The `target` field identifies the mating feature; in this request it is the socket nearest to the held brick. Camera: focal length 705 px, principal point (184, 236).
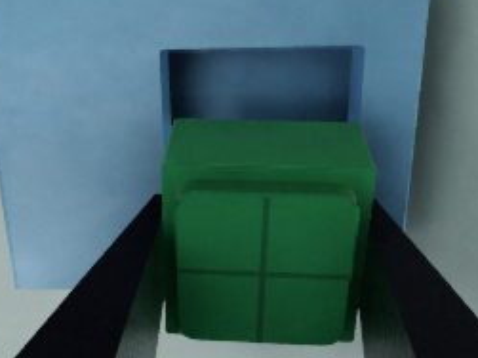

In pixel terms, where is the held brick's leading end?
(262, 203)

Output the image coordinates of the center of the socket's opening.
(260, 145)

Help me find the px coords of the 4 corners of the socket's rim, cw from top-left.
(159, 49), (365, 45), (351, 233), (168, 233)

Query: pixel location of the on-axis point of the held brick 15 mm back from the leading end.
(262, 245)

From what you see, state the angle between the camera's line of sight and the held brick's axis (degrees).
26°

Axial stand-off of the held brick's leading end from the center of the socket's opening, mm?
4.3 mm

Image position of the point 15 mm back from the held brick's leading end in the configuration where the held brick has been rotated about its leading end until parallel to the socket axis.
(264, 239)

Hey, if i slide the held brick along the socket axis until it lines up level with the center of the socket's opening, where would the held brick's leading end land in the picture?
(261, 194)

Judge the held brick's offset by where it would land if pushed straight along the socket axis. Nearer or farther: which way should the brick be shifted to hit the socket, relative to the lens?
Nearer

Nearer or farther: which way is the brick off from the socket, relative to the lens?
Farther

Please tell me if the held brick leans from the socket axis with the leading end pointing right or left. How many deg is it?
right, 1°

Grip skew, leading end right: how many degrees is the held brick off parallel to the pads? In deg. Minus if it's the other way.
0

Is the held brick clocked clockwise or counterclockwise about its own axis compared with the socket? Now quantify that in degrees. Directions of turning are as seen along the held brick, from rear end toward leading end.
clockwise, 2°

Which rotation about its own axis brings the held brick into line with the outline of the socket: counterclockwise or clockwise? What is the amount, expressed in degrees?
counterclockwise, 2°

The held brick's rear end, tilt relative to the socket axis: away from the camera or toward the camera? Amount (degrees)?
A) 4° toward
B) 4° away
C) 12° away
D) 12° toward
B

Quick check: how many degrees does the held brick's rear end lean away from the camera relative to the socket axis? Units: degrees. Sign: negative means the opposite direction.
4
